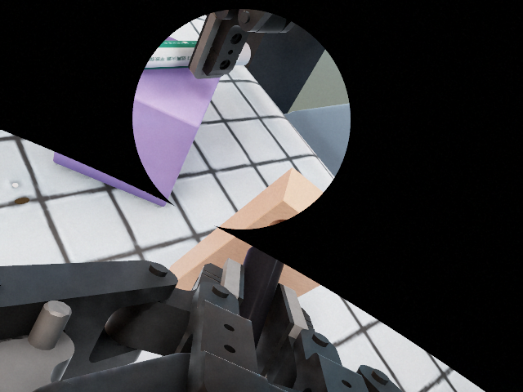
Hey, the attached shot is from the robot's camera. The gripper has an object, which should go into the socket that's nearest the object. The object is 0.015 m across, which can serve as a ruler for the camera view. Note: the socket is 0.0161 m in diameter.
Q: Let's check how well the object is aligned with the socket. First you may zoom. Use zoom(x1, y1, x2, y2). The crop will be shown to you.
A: zoom(190, 190, 340, 340)
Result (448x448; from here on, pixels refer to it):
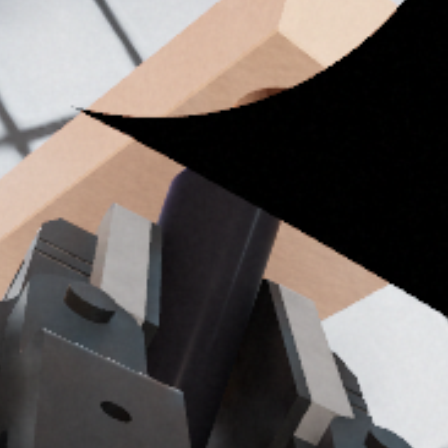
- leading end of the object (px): (226, 201)
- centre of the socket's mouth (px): (287, 131)
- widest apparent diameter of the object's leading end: 117 px
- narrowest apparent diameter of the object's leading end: 67 px
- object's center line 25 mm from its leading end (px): (169, 369)
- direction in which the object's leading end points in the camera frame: [0.27, -0.69, 0.67]
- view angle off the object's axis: 55 deg
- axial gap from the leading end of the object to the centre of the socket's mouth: 12 mm
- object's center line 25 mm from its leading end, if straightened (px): (180, 362)
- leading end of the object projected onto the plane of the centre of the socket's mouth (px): (244, 135)
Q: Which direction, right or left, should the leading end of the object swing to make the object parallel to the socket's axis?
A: left
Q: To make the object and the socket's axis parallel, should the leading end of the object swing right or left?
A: left
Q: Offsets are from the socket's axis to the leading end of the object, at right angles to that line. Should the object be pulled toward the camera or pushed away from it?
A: pulled
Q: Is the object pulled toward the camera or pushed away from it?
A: pushed
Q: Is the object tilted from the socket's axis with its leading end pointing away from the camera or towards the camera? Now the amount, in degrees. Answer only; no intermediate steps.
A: towards, 5 deg
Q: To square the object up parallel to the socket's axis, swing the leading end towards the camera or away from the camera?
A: away
